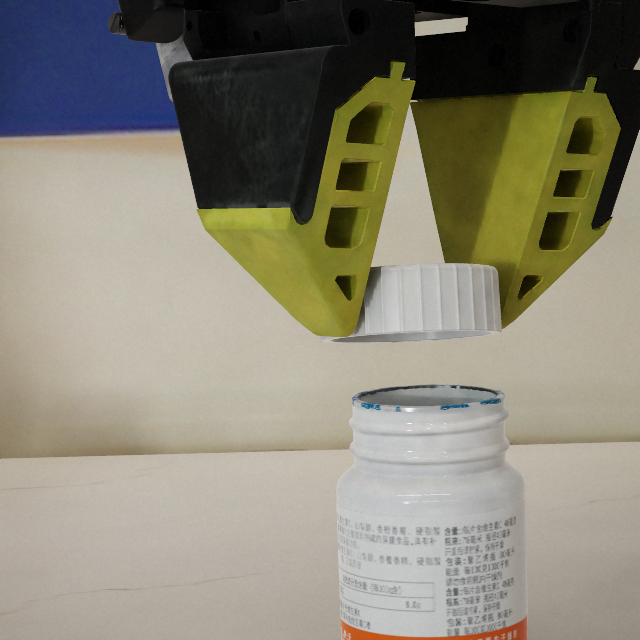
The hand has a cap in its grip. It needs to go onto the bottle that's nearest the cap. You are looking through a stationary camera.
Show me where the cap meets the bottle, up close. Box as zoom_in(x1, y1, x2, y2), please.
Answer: zoom_in(200, 220, 540, 560)
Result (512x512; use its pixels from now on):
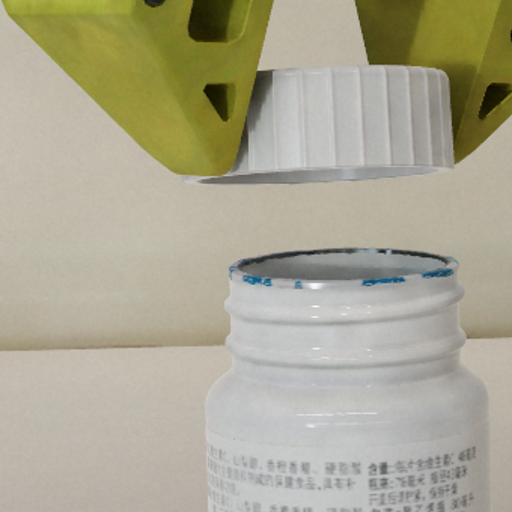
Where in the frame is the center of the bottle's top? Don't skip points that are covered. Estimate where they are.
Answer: (343, 263)
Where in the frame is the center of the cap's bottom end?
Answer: (317, 176)
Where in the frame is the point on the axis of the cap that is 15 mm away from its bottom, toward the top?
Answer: (313, 79)
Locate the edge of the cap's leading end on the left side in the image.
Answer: (181, 182)
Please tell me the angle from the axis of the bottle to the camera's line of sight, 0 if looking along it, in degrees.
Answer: 81°
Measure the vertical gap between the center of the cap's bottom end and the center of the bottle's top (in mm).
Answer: 13.0 mm
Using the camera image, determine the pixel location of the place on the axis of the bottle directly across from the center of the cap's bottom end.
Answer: (341, 179)
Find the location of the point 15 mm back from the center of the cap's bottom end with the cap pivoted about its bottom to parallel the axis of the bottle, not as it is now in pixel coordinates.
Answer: (315, 79)
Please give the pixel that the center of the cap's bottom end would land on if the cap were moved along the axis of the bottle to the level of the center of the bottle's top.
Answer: (320, 259)
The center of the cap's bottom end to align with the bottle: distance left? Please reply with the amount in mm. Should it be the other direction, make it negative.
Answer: -3.6
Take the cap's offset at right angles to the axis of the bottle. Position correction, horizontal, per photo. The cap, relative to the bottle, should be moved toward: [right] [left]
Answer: Right
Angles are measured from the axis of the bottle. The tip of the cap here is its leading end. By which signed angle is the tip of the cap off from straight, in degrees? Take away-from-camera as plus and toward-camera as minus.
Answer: -10°
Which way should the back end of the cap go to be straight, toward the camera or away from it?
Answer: Toward the camera, by 10°.
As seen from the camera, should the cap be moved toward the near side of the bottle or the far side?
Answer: near
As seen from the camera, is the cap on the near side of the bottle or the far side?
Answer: far
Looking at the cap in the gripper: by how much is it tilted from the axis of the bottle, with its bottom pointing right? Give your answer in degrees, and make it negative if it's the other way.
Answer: +1
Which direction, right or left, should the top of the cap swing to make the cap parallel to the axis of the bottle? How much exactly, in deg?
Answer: right, 1°
